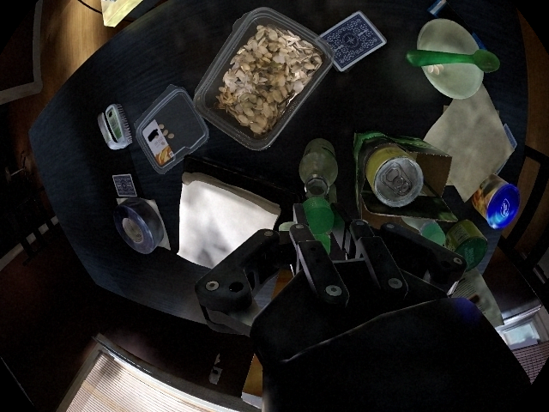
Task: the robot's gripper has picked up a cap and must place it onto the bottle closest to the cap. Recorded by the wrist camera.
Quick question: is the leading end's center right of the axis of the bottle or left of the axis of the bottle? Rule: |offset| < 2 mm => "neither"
neither
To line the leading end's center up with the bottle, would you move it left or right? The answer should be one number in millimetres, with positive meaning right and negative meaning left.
-0.3
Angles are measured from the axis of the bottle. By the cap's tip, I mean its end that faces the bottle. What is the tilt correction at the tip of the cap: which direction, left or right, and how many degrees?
Right, 13°
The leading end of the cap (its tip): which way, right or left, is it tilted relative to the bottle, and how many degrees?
Left, 13°
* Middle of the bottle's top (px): [316, 194]
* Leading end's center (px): [314, 210]
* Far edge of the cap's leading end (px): [313, 223]
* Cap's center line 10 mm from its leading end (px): [316, 216]
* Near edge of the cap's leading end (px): [316, 196]
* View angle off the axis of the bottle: 25 degrees
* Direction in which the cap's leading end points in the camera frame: [-0.01, -0.46, 0.89]
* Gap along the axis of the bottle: 30.9 mm
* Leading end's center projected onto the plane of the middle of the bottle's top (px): [316, 194]
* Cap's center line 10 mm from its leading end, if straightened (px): [314, 216]
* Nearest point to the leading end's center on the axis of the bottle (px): [314, 210]
